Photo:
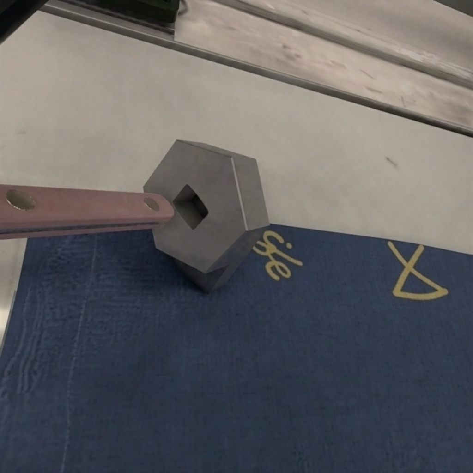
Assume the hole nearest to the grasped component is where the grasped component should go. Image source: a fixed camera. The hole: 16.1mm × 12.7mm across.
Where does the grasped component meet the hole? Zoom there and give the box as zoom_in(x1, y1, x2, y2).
zoom_in(70, 130, 240, 300)
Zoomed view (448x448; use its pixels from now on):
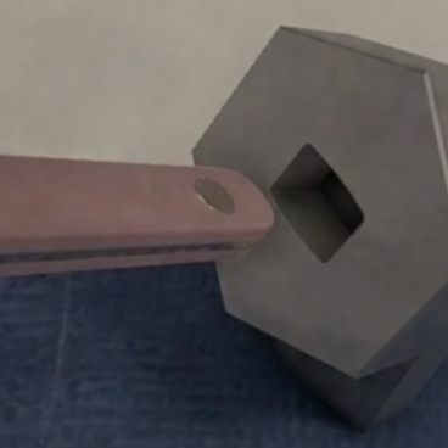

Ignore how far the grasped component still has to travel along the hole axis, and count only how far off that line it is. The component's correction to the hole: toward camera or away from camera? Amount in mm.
Toward camera, 1 mm.

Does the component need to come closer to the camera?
Yes.

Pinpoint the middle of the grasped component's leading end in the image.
[251, 213]

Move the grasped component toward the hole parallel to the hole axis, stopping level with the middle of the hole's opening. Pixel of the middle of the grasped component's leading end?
[312, 206]

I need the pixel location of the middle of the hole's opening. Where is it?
[315, 203]

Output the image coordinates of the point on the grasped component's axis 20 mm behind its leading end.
[153, 214]

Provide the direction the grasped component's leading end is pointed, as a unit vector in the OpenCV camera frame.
[0.45, -0.07, 0.89]

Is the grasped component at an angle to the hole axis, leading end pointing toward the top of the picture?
no

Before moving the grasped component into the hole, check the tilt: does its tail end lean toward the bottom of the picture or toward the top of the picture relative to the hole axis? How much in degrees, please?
3.8 degrees up

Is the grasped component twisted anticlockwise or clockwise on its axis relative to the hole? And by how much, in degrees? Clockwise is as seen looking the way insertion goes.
1.5 degrees clockwise

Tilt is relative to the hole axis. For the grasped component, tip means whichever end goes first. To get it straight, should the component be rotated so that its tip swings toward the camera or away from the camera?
Toward the camera

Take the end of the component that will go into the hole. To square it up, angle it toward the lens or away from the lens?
Toward the lens

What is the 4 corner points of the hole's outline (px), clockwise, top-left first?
[309, 138], [368, 215], [322, 268], [266, 192]
